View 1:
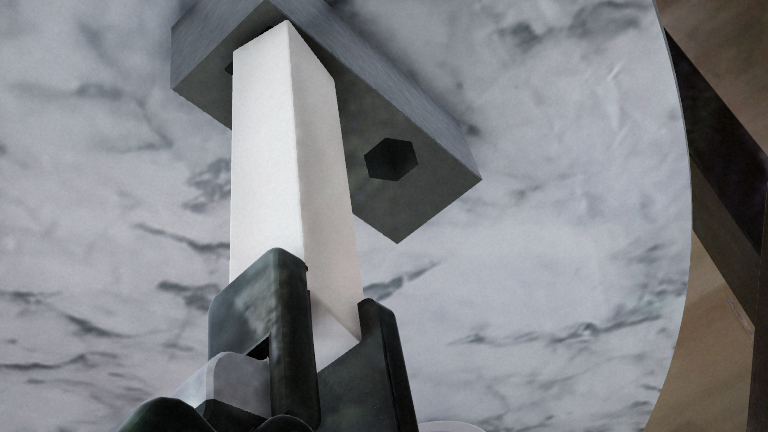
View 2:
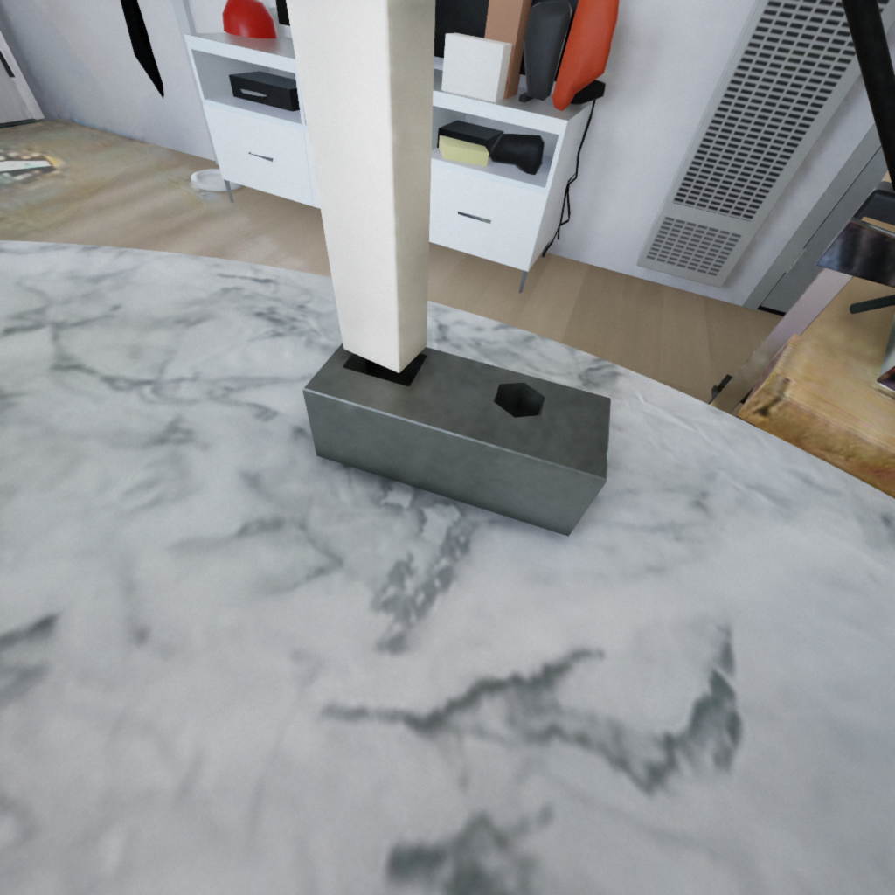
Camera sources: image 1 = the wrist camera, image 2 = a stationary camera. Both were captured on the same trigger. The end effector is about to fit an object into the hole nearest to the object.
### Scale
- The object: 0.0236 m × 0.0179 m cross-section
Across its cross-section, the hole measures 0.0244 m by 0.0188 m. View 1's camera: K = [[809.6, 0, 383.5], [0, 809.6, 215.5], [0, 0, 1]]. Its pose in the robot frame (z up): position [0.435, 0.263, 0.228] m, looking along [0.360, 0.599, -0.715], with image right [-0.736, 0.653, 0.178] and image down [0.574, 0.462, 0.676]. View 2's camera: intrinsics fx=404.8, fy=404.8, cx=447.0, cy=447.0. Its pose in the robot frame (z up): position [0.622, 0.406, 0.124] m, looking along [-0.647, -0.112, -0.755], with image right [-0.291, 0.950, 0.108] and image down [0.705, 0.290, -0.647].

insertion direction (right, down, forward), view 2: [-0.11, 0.65, 0.75]

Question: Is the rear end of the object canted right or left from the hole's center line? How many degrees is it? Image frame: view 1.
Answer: left, 3.1°

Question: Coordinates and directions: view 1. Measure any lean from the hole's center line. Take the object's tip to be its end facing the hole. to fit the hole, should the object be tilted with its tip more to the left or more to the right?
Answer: left
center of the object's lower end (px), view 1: x=284, y=65
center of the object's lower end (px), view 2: x=385, y=348
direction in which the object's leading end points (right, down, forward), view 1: [-0.12, -0.68, 0.72]
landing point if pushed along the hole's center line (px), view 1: x=283, y=60

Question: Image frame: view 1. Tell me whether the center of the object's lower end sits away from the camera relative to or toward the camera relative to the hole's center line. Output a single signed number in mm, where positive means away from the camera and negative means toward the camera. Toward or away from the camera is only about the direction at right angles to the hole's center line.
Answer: -3.7

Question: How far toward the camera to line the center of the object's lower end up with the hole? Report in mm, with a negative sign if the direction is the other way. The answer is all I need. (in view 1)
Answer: -3.7
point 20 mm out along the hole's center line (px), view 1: x=285, y=114
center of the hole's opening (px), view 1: x=279, y=72
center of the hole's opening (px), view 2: x=386, y=361

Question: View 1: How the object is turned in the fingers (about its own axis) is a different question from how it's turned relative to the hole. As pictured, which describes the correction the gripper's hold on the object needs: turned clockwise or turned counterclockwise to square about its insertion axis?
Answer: It needs to be turned counterclockwise.

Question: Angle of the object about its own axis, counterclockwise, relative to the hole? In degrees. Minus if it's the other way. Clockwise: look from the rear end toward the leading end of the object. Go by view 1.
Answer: -12.0
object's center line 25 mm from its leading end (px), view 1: x=288, y=120
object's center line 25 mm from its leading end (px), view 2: x=381, y=281
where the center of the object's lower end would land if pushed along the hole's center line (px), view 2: x=385, y=354

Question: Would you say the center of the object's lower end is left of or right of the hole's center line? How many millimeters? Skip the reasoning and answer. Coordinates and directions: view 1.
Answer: right, 1.8 mm

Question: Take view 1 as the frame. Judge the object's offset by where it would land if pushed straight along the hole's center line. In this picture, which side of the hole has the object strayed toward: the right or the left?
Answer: It has strayed toward the right.
